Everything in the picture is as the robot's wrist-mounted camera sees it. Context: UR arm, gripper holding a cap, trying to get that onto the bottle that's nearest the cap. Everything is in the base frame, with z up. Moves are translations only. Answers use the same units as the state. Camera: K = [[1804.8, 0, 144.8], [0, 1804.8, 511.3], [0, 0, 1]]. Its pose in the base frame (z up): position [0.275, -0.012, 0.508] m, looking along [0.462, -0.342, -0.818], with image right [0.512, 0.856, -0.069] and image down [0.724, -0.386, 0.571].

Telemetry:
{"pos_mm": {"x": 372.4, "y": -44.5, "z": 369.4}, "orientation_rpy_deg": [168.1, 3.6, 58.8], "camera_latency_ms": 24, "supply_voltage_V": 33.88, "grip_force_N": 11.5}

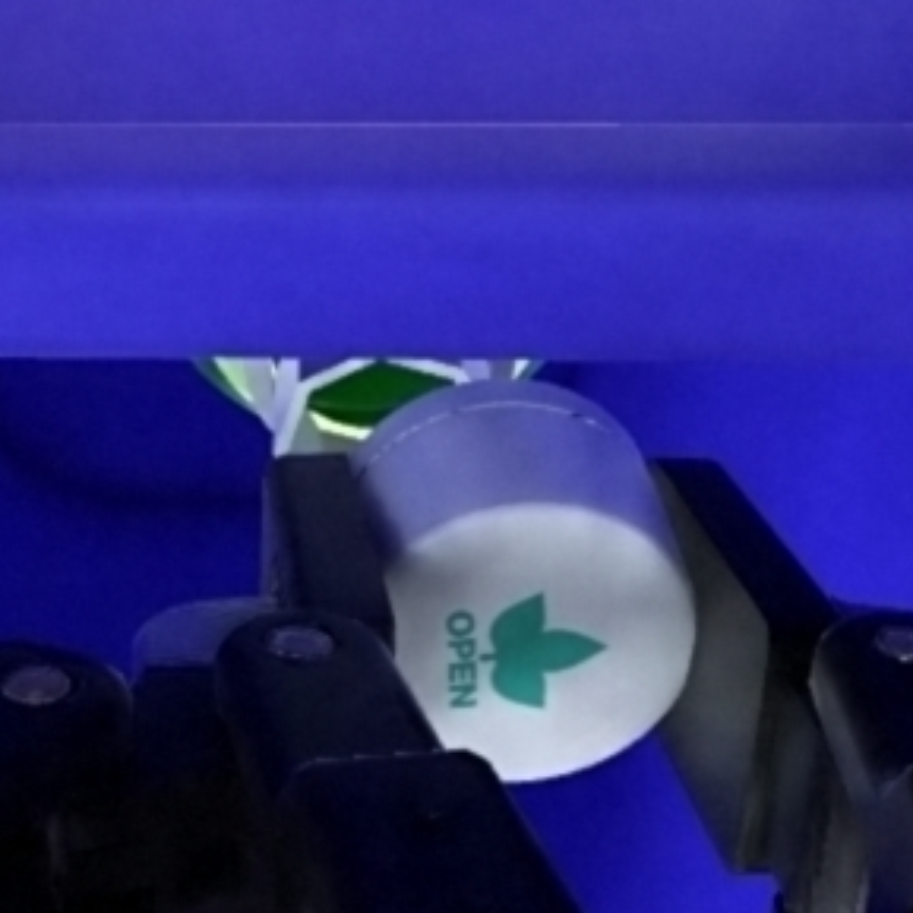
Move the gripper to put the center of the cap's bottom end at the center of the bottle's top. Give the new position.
{"x": 378.0, "y": -56.6, "z": 340.6}
